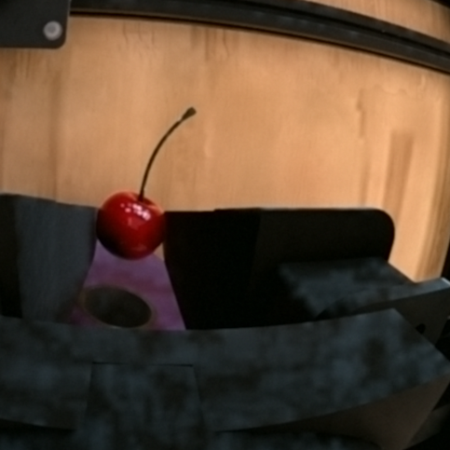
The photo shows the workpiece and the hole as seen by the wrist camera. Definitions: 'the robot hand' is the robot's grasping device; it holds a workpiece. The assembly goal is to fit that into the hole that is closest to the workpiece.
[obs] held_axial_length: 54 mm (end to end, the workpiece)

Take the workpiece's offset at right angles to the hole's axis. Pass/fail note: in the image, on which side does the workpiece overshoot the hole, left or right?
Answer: Left
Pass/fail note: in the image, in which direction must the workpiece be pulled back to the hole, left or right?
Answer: Right
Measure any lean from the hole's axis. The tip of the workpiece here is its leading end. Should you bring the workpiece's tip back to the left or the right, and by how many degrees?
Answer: The right, 11.2°
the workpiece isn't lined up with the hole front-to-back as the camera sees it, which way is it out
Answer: back, away from the camera
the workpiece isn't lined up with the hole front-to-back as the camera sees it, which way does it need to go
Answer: forward, toward the camera
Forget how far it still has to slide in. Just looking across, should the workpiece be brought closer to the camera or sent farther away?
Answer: closer
